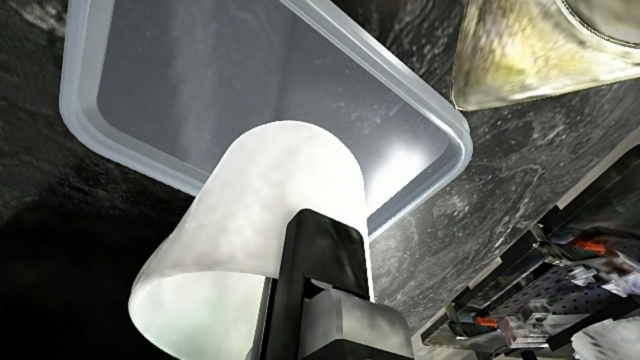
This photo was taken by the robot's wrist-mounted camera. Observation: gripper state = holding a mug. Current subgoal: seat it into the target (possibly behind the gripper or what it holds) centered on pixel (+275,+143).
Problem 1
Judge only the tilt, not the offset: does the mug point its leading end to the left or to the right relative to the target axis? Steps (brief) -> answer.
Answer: Leading end at (295, 174)
50 mm back along its center line: (278, 243)
If it were straight, that would be at (286, 245)
The difference has a component of 8.5 px to the left
At about 2.31 px/mm, that's 8.5 / 2.31 = 3.7 mm
Its tail end leans asin(3.7 / 50) = 4° that way, so its leading end points to the right
Final answer: Right

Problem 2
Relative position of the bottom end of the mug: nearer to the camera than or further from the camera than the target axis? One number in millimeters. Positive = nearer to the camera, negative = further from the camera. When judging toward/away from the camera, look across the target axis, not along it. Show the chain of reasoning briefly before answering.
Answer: Leading end at (295, 174), target at (275, 143)
Gap along the axis ≈ 13.5 mm
Pushed straight in, it lands at (296, 160)
Its miss has a component of 13.0 px further from the camera
Scale that way ≈ 1.38 px/mm
Offset = 13.0 / 1.38 = 9.4 mm
Final answer: -9.4

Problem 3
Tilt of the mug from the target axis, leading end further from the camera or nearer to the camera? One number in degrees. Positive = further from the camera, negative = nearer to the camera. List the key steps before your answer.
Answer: If it were straight, the mug would be seen about 38° from end-on
It's seen about 38° from end-on
Its tail end leans 38 - 38 = 0°
Final answer: 0

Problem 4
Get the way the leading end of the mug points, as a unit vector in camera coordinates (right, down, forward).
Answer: [0.07, -0.61, 0.79]

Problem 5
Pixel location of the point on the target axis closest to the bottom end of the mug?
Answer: (272, 156)
